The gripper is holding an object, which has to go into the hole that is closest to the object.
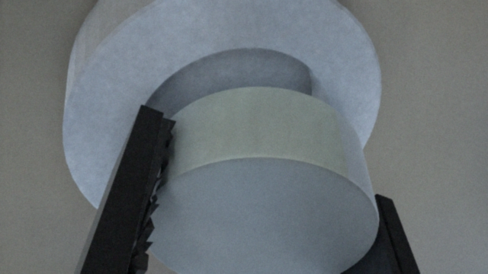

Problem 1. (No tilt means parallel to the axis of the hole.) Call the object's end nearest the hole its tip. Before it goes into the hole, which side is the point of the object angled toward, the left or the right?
It's angled toward the right.
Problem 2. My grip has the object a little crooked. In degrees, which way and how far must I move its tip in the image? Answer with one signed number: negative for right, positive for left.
17°
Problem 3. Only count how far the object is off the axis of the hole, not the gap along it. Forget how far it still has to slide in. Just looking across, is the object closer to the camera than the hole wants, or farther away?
farther away
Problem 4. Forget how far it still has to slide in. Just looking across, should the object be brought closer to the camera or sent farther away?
closer
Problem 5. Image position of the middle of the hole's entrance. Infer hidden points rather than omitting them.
(236,140)
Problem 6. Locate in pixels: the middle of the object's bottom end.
(257,168)
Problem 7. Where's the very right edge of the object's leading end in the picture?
(362,148)
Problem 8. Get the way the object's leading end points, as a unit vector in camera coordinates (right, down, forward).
[0.01, -0.69, 0.73]
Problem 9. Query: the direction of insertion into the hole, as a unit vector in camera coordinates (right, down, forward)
[-0.27, -0.61, 0.74]
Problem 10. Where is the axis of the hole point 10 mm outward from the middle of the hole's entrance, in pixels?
(244,158)
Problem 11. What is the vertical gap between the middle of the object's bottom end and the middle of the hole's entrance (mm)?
13.0
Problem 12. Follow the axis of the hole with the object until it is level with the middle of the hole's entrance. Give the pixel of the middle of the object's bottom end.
(246,144)
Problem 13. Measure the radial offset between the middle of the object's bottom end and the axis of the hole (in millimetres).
4.8
